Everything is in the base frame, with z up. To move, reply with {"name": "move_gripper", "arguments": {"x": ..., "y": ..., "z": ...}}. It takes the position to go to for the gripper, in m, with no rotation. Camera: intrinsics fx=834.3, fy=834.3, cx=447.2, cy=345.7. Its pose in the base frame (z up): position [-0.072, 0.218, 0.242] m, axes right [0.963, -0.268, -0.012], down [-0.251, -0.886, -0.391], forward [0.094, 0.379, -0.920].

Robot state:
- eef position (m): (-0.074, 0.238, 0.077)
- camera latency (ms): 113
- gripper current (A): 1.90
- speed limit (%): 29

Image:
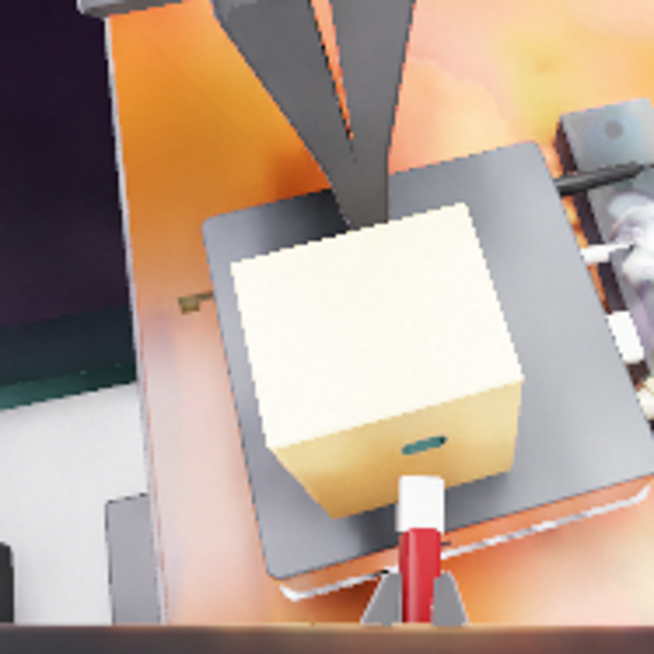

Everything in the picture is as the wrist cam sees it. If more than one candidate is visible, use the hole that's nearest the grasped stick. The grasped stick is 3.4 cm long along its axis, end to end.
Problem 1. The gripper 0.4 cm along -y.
{"name": "move_gripper", "arguments": {"x": -0.074, "y": 0.234, "z": 0.077}}
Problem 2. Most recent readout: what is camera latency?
113 ms
